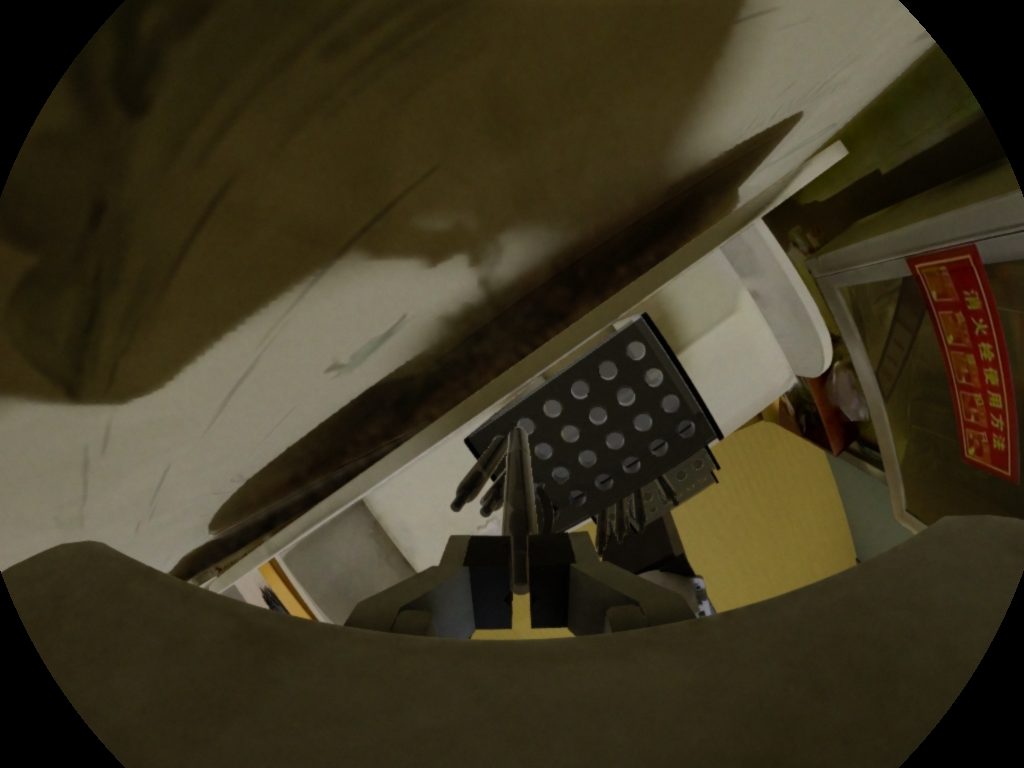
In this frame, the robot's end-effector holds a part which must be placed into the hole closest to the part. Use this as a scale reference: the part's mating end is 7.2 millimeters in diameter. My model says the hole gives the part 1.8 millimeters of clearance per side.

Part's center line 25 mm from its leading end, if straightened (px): [507, 440]
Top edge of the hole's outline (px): [525, 418]
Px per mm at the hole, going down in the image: 1.6
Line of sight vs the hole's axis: 17.5°
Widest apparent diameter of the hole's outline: 18 px
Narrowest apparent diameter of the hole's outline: 17 px
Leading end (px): [517, 428]

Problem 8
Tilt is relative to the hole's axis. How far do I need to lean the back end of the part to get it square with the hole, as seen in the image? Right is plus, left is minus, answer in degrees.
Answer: -12.2°

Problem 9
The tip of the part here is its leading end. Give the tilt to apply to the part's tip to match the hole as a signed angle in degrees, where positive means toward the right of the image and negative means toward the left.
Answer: +12.2°
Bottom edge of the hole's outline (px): [525, 435]

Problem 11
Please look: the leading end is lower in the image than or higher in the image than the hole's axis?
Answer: Higher

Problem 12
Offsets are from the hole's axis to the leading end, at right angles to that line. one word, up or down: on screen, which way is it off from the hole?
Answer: up
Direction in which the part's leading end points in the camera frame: [0.01, -0.14, 0.99]
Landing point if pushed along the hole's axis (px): [523, 422]
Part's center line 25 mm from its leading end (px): [518, 441]

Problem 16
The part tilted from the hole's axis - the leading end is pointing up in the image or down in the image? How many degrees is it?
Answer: 0.6° up
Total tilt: 12.3°
